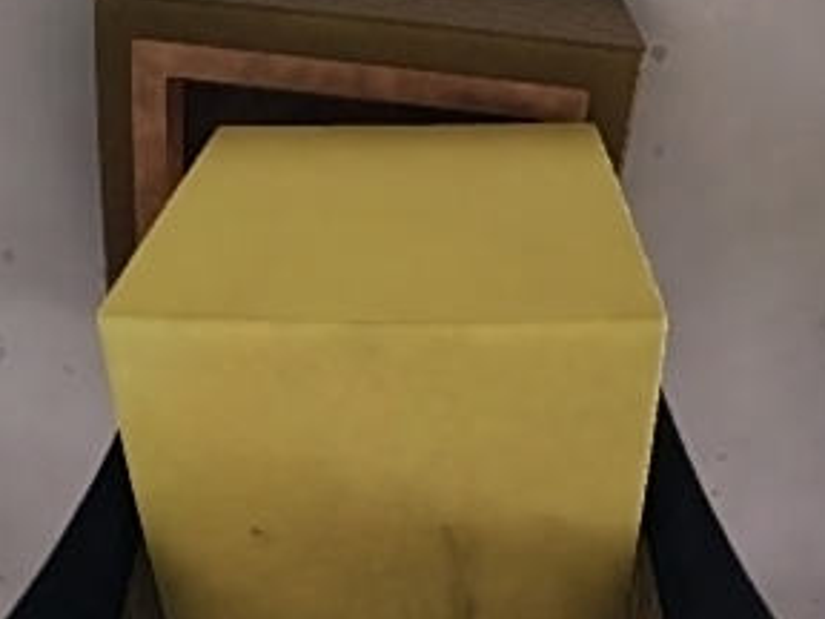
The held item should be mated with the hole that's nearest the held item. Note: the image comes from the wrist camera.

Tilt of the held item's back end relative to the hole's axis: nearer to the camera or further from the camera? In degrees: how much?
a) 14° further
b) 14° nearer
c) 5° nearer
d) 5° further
c

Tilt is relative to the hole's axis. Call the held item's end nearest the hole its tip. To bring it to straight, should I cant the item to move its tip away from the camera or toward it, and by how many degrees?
Tip toward the camera, 5°

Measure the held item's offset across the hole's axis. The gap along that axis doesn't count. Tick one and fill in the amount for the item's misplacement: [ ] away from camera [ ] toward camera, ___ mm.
Away from camera, 1.7 mm

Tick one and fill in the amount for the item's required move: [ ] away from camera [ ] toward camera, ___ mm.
Toward camera, 1.7 mm

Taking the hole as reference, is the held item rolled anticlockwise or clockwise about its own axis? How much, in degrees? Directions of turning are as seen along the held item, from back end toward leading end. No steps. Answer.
anticlockwise, 7°

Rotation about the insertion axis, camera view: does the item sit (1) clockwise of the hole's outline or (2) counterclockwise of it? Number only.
2

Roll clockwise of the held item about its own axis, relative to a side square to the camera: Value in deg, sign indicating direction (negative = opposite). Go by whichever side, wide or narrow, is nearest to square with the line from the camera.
-6
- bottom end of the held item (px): [409, 290]
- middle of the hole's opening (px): [341, 260]
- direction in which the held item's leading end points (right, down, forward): [0.07, -0.31, 0.95]
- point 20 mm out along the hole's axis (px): [325, 330]
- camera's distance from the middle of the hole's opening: 16.5 cm
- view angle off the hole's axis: 34°
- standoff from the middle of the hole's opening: 3.2 mm
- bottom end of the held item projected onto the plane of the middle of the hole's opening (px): [410, 279]
